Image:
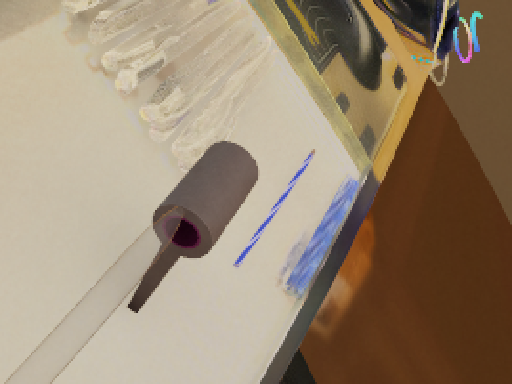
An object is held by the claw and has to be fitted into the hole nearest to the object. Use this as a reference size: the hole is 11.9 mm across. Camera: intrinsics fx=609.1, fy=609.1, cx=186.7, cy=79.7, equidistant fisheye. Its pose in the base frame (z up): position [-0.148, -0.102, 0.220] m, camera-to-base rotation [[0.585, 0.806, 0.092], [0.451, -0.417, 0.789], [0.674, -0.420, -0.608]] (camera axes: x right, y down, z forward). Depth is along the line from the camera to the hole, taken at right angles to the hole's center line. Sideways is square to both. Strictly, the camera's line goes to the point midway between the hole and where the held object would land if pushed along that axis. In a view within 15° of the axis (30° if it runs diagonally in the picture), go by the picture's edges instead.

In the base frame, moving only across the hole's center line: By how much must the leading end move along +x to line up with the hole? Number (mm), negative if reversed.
7.9
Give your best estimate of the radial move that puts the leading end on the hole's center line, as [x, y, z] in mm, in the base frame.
[7.9, 0.0, -7.5]
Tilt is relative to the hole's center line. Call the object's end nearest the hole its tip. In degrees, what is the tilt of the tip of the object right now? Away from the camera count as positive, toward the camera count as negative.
-6°
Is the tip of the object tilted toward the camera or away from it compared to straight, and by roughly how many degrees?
Toward the camera, 6°
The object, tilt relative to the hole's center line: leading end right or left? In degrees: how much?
right, 1 degree
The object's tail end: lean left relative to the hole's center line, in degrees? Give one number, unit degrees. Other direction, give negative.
1
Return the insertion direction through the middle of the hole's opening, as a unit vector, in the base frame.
[0.00, 1.00, 0.00]
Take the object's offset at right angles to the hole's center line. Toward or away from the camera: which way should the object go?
Away from the camera
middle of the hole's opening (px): (181, 232)
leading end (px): (179, 210)
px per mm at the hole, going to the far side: 2.0
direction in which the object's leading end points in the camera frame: [0.51, -0.47, 0.72]
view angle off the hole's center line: 49 degrees
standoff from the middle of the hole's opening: 1.9 mm
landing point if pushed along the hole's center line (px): (182, 207)
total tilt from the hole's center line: 6 degrees
